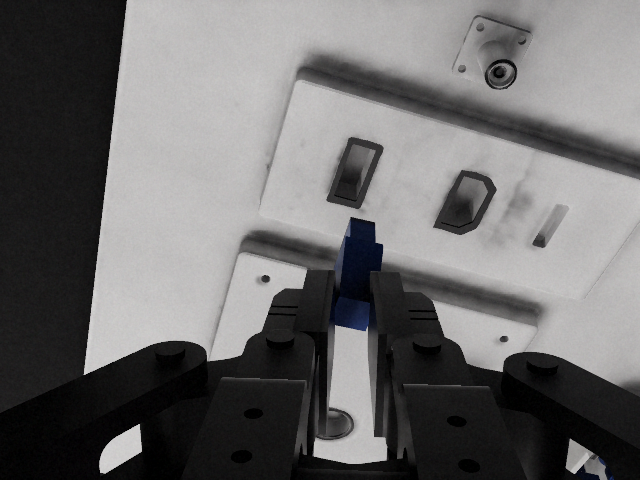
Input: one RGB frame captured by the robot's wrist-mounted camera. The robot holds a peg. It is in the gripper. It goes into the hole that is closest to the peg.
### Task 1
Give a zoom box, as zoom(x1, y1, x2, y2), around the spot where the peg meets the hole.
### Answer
zoom(200, 60, 480, 340)
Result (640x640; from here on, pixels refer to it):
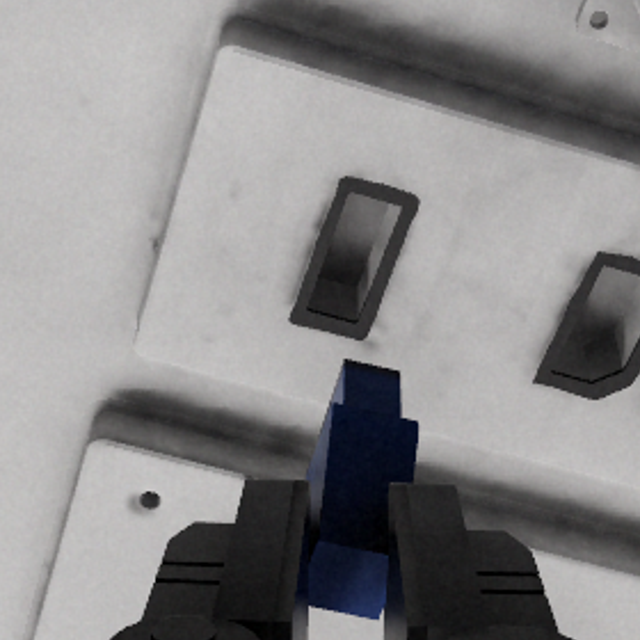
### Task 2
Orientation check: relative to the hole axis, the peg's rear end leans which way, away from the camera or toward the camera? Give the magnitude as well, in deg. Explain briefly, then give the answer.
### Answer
Leading end at (351, 424)
20 mm back along its center line: (349, 542)
If it were straight, that would be at (351, 535)
The difference has a component of 6.4 px away from the camera
At about 7.07 px/mm, that's 6.4 / 7.07 = 0.9 mm
Its rear end leans asin(0.9 / 20) = 3° that way, so its leading end points toward the camera
=> Away, 3°
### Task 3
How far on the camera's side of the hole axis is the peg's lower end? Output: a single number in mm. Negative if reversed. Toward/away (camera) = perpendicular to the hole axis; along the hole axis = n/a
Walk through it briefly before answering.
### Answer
Leading end at (351, 424), hole at (353, 260)
Gap along the axis ≈ 32.9 mm
Pushed straight in, it lands at (352, 279)
Its miss has a component of 19.2 px away from the camera
Scale that way ≈ 6.4 px/mm
Offset = 19.2 / 6.4 = 3.0 mm
=> -3.0
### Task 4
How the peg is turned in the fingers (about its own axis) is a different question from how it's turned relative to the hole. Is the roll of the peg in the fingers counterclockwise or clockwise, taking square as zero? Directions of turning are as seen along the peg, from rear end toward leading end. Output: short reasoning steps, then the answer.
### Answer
Across its leading end, its midline runs from (324, 418) to (379, 430)
Square in the fingers, that would run from (323, 423) to (380, 425)
So it's rolled about 14° clockwise
=> Clockwise
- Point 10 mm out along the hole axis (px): (353, 299)
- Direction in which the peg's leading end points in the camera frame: [0.05, -0.63, 0.78]
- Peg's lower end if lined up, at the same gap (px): (353, 403)
